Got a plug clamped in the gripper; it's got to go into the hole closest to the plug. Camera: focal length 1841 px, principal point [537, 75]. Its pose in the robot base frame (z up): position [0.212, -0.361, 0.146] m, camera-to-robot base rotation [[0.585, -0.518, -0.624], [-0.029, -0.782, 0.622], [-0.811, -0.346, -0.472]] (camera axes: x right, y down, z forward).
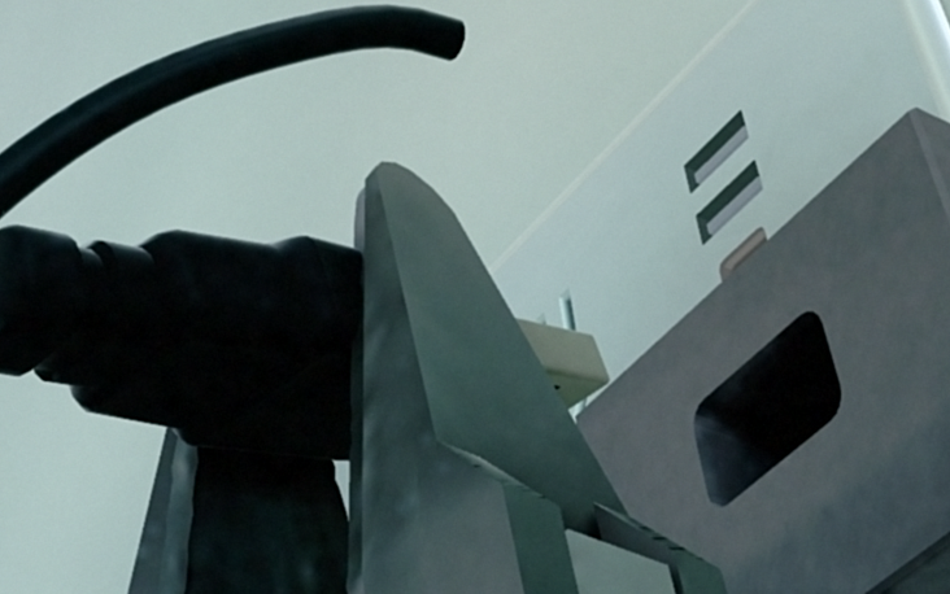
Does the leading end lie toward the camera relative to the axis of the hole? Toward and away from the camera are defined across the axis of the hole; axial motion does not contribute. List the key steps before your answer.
Leading end at [547, 393], hole at [763, 409]
Gap along the axis ≈ 26.5 mm
Pushed straight in, it lands at [794, 474]
Its miss has a component of 48.5 px toward the camera
Scale that way ≈ 7.26 px/mm
Offset = 48.5 / 7.26 = 6.7 mm
Answer: yes
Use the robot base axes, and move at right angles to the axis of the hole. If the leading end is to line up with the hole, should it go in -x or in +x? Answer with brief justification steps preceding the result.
Move down in the image ≈ -4.5 mm, along [-0.58, -0.81, 0.00]
Move away from the camera ≈ 6.7 mm, along [-0.81, 0.58, 0.00]
x: -4.5 × -0.58 + 6.7 × -0.81 = -2.8 mm
Answer: -x
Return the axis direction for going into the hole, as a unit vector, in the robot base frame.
[0.00, 0.00, -1.00]
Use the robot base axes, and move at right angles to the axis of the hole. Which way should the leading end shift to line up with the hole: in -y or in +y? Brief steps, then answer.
Move down in the image ≈ -4.5 mm, along [-0.58, -0.81, 0.00]
Move away from the camera ≈ 6.7 mm, along [-0.81, 0.58, 0.00]
y: -4.5 × -0.81 + 6.7 × 0.58 = 7.5 mm
Answer: +y
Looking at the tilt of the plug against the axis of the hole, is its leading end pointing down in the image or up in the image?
up
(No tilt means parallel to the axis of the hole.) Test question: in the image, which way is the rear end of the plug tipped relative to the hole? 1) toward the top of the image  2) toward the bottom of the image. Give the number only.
2
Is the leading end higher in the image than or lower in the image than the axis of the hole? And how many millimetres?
lower, 4.5 mm
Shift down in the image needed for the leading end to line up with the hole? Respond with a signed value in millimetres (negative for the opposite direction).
-4.5
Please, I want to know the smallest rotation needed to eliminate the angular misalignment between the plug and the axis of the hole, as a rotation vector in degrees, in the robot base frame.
[-16, -14, 0]
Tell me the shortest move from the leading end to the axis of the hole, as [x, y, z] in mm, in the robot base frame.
[-2.8, 7.6, 0.0]
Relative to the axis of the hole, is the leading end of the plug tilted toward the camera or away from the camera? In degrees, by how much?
away, 21°
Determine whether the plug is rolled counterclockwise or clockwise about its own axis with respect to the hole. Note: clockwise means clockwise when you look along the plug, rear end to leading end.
clockwise
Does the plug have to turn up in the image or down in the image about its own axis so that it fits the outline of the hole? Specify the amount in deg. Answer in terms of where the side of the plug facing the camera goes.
up, 2°
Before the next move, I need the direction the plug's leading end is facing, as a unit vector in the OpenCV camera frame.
[0.61, 0.24, 0.76]
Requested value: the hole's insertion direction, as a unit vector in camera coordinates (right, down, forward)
[0.81, 0.35, 0.47]
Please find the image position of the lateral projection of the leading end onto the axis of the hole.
[524, 327]
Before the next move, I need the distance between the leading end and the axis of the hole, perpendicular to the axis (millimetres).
8.1 mm
